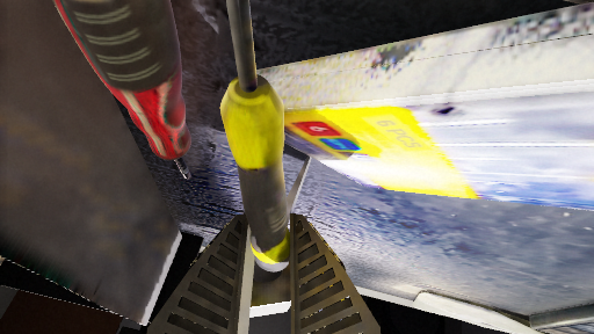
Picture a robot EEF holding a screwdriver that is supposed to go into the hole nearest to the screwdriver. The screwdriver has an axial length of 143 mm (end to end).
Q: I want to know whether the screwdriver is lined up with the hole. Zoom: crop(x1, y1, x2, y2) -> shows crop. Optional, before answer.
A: crop(200, 180, 330, 310)
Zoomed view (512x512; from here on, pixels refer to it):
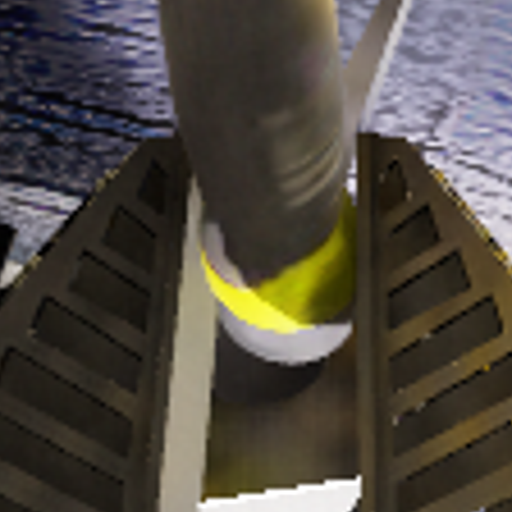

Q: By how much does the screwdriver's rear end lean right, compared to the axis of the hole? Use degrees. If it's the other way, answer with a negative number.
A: -5

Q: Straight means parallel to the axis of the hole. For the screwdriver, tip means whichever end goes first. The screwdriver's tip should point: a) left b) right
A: a

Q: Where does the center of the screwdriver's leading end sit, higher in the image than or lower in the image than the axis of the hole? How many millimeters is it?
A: higher, 2.4 mm

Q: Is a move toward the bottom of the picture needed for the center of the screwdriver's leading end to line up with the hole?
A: yes

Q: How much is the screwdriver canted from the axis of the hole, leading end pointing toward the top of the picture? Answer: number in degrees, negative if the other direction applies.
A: -1

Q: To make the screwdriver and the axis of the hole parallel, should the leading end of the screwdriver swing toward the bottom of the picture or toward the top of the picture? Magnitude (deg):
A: up, 1 degree

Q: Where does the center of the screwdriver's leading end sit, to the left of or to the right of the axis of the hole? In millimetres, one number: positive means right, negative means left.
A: 3.6

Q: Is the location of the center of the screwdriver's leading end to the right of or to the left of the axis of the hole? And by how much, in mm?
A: right, 3.6 mm
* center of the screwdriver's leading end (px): (288, 296)
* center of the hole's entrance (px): (251, 321)
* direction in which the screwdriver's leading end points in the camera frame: [-0.02, 0.52, 0.86]
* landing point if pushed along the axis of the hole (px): (287, 299)
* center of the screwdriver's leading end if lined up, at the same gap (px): (251, 319)
